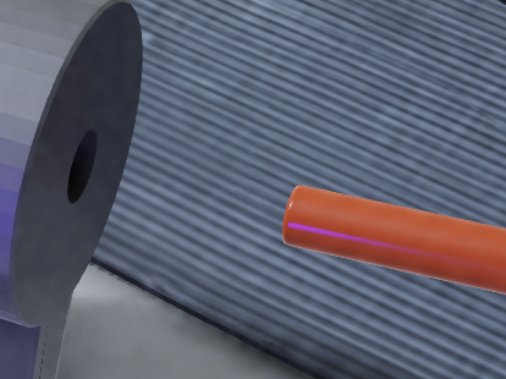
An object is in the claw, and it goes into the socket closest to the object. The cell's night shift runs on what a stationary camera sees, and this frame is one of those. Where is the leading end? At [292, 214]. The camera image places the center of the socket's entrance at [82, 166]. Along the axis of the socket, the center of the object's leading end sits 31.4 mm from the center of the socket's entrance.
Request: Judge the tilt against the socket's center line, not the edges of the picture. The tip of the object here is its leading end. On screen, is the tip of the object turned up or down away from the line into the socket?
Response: down
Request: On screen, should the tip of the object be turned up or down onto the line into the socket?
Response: up
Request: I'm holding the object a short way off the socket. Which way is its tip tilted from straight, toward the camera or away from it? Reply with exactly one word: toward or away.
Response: away
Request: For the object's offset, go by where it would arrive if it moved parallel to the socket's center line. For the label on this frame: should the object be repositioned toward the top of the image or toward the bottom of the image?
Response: Bottom
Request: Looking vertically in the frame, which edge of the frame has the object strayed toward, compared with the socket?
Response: The top edge
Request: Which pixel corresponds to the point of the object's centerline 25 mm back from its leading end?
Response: [471, 253]
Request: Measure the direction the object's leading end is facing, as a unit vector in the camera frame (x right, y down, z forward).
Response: [-0.91, -0.23, 0.36]
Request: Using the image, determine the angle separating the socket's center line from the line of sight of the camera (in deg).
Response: 74 degrees
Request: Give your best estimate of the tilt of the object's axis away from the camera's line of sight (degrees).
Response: 75 degrees
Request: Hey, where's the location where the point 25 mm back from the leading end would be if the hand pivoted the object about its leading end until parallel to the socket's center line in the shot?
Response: [469, 266]
